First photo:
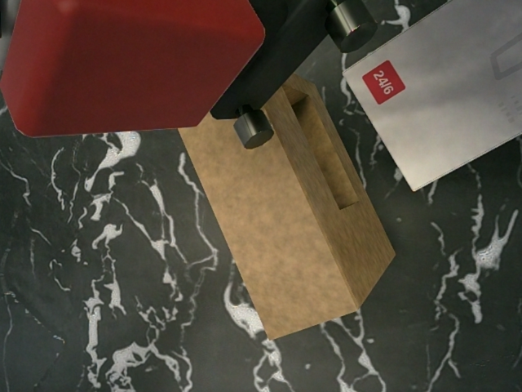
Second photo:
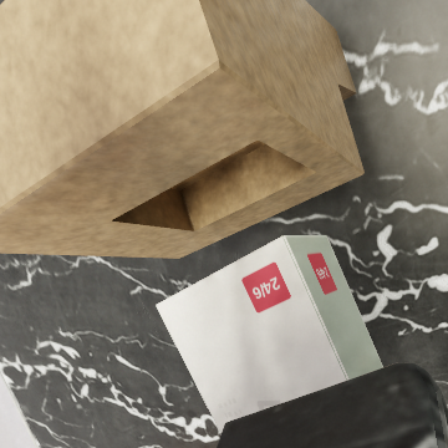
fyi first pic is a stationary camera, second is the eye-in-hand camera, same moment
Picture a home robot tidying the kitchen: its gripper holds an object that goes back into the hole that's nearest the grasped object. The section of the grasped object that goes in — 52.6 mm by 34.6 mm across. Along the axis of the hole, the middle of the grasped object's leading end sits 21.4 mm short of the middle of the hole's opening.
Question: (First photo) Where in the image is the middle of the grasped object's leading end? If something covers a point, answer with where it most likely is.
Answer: (380, 135)
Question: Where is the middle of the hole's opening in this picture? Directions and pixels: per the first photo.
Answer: (322, 146)
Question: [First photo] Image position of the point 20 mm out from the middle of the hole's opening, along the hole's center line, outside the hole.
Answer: (367, 122)
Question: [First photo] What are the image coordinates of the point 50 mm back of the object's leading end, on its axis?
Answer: (501, 62)
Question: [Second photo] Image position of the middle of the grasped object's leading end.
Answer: (244, 268)
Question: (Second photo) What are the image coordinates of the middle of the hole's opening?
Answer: (219, 195)
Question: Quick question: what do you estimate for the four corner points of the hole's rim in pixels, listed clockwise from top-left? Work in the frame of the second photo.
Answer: (110, 221), (257, 139), (316, 172), (194, 231)
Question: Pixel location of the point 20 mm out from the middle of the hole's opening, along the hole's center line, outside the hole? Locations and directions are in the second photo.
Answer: (240, 258)
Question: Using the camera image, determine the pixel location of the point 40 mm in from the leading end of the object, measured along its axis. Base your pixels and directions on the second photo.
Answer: (294, 373)
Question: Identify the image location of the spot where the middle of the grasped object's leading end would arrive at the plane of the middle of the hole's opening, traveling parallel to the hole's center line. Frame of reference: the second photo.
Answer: (223, 206)
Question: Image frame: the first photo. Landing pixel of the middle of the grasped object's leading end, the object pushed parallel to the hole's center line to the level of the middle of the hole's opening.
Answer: (334, 158)
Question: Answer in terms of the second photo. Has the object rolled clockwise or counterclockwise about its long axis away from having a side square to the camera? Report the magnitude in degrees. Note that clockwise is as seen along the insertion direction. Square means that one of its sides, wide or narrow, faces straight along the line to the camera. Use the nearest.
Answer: Counterclockwise, 31°
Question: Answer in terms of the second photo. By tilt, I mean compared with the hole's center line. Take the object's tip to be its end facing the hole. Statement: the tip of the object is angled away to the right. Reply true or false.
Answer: false
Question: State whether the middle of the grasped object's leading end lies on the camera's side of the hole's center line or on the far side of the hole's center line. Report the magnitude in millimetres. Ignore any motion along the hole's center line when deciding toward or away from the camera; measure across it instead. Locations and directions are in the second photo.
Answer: Far side, 10.8 mm
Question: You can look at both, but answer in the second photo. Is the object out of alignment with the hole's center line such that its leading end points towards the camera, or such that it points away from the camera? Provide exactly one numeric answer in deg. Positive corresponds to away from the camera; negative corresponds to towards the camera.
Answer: -1
